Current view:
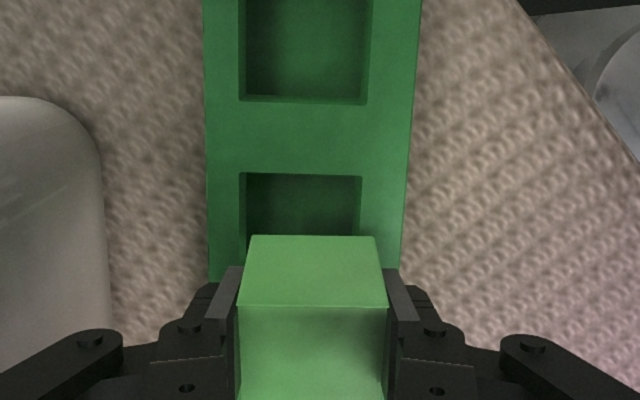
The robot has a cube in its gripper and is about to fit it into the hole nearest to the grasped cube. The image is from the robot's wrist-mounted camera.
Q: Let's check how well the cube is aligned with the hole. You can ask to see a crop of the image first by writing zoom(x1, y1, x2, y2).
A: zoom(180, 80, 500, 400)
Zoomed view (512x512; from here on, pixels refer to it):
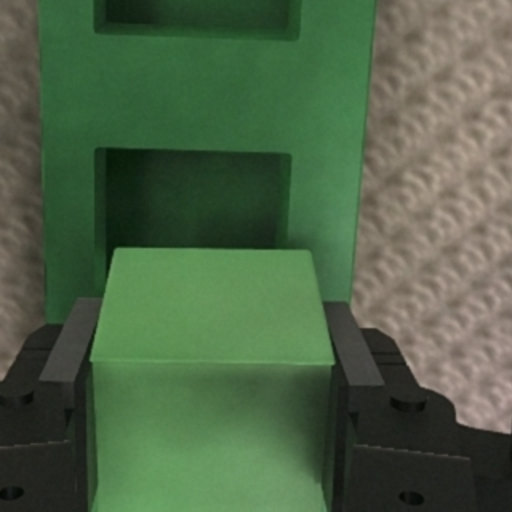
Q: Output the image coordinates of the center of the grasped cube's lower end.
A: (211, 330)
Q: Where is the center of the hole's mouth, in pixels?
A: (191, 243)
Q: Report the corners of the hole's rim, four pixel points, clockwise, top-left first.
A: (94, 147), (292, 153), (281, 333), (94, 329)
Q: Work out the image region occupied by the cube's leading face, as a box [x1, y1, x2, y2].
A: [114, 245, 311, 408]
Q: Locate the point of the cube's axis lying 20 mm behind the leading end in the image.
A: (211, 395)
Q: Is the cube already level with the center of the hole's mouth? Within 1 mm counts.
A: no
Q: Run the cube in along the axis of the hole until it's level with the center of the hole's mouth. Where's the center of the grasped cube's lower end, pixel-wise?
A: (210, 310)
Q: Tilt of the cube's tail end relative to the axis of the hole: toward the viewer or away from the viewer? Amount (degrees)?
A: 7° away
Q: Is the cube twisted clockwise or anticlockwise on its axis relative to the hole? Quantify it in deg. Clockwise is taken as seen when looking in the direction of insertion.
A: 1° anticlockwise
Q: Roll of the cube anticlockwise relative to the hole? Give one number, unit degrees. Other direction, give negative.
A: 1
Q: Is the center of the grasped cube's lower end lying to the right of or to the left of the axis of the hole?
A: right
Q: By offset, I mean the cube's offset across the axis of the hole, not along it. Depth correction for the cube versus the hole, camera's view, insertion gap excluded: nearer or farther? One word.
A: nearer
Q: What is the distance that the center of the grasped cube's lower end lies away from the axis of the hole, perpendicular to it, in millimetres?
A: 15
